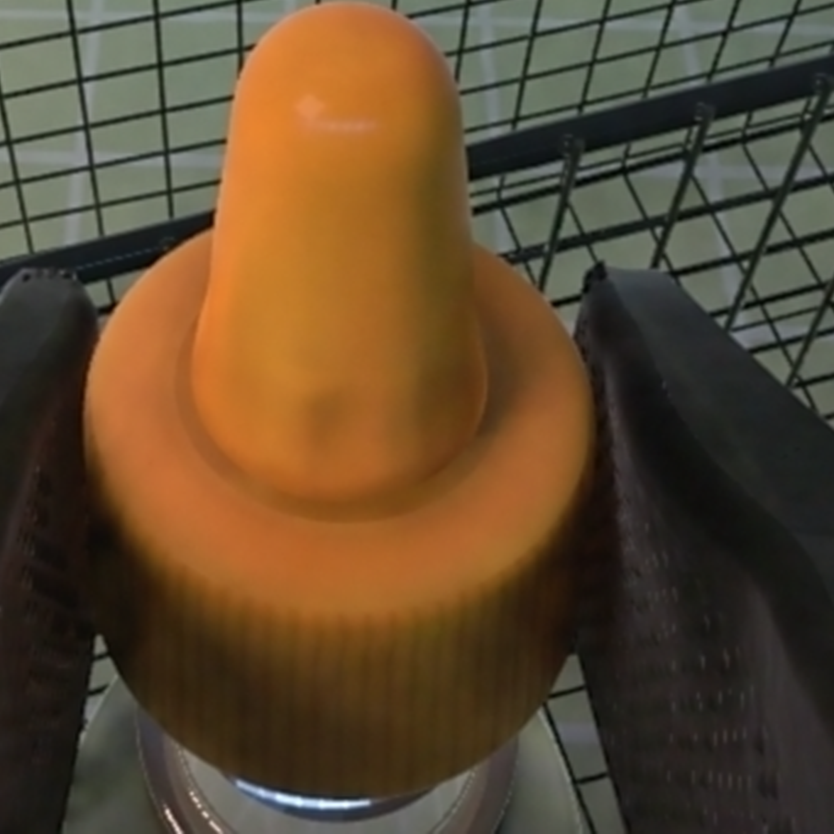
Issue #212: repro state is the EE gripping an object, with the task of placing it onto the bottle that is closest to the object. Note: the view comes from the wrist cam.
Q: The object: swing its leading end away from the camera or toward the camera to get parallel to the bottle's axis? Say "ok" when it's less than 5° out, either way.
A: Away
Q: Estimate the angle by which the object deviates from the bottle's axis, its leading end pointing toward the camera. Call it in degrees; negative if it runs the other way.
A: +13
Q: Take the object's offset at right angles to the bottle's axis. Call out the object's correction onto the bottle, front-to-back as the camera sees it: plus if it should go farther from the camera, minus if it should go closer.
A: +3 mm
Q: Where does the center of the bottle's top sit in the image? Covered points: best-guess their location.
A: (327, 694)
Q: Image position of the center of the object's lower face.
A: (332, 561)
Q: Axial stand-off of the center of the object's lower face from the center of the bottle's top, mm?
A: 38 mm
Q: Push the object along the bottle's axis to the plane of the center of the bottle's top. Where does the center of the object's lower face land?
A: (323, 729)
